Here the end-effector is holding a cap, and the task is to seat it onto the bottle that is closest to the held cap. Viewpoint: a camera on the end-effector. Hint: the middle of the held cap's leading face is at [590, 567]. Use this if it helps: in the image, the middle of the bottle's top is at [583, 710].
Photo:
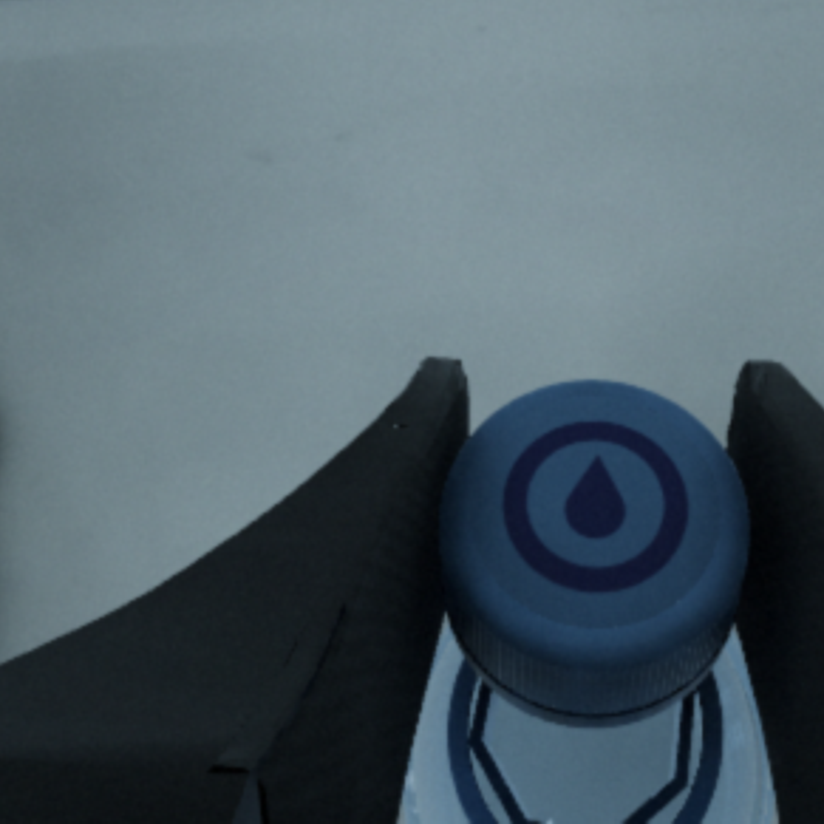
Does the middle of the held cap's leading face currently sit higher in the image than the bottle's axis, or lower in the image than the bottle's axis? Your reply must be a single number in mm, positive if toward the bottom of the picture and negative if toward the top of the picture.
-12
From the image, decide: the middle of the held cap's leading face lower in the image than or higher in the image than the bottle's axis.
Higher
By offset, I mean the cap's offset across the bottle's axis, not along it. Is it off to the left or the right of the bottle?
right
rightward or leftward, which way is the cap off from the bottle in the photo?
rightward
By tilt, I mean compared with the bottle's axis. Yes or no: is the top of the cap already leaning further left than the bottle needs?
no
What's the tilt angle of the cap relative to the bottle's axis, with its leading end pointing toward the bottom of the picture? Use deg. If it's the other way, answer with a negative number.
15
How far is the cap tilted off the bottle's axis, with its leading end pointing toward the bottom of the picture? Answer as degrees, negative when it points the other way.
15
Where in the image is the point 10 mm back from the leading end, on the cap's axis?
[594, 518]
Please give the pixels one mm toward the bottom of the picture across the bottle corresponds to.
10.6
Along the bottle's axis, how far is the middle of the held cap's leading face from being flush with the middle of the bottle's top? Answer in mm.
Unclear when looking along the axis: probably 10 to 23 mm. A side view would settle it.
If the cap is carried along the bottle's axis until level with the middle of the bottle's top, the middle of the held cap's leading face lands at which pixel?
[591, 589]
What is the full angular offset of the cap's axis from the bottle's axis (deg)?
16 degrees
